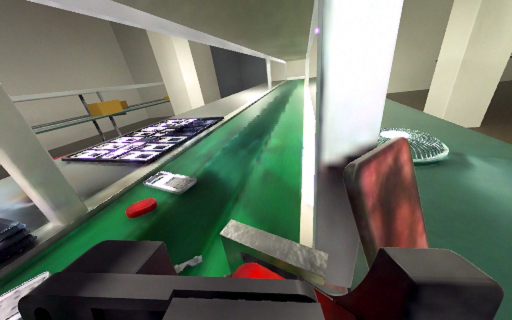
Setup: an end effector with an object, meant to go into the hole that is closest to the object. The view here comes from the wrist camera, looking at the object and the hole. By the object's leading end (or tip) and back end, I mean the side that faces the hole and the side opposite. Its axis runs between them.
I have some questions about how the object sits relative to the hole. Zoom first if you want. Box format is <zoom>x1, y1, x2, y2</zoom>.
<zoom>220, 180, 360, 320</zoom>
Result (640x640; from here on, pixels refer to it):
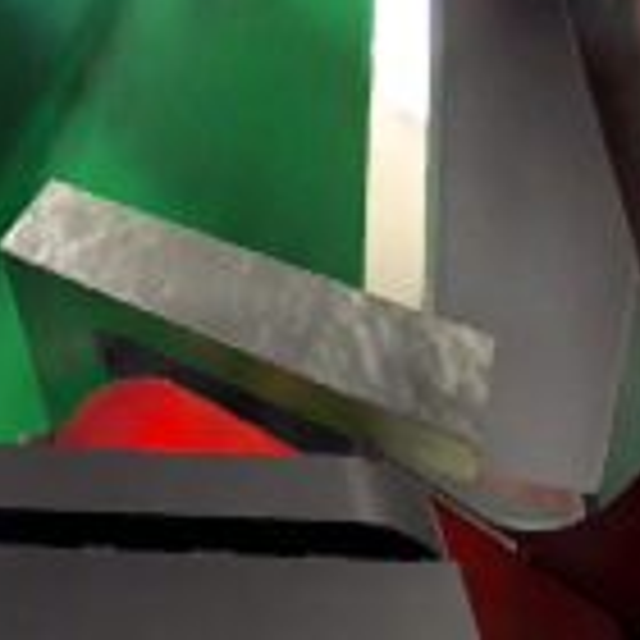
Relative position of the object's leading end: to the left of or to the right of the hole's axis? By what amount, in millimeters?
right, 6.0 mm
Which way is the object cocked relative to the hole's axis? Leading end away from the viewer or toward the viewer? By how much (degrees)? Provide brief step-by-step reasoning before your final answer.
If it were straight, the object would be seen about 65° from end-on
It's seen about 64° from end-on
Its back end leans 65 - 64 = 1° toward the viewer, so its leading end points away from the viewer
Answer: away, 1°
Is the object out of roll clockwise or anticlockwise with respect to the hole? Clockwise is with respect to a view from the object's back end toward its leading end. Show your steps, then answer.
Across its leading end, its midline runs from (154, 384) to (342, 490)
Matched to the hole, that would run from (155, 392) to (343, 482)
So it's rolled about 8° clockwise
Answer: clockwise
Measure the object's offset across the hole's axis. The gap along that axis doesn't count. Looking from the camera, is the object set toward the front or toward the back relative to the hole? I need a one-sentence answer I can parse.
It is set toward the front.
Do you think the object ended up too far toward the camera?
Yes
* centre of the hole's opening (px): (220, 403)
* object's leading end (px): (243, 434)
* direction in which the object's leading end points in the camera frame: [0.47, -0.44, 0.77]
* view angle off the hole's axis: 64°
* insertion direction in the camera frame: [0.46, -0.45, 0.77]
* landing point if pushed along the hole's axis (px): (261, 390)
